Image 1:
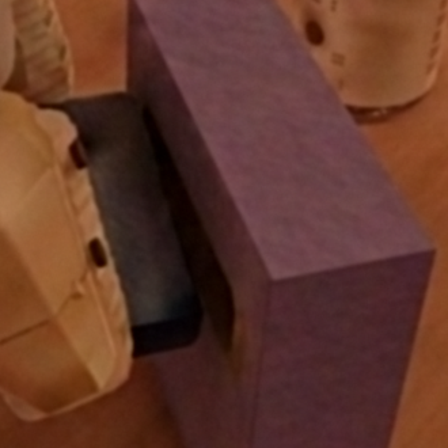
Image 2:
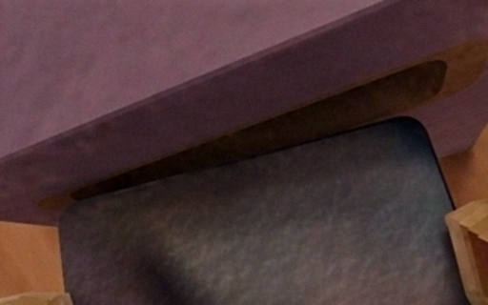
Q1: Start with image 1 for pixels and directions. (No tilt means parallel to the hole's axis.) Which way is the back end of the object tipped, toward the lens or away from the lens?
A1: Away from the lens
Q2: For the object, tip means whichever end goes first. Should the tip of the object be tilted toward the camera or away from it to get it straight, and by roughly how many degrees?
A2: Away from the camera, 2°
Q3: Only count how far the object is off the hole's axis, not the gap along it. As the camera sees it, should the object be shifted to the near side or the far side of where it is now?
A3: the near side
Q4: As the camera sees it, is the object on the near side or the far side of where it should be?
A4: the far side
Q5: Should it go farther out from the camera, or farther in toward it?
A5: Farther in toward the camera, 2.1 mm.
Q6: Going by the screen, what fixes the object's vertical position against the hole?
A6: Bring it lower
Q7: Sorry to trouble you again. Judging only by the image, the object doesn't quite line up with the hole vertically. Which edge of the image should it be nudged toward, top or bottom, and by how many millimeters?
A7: Bottom, 3.5 mm
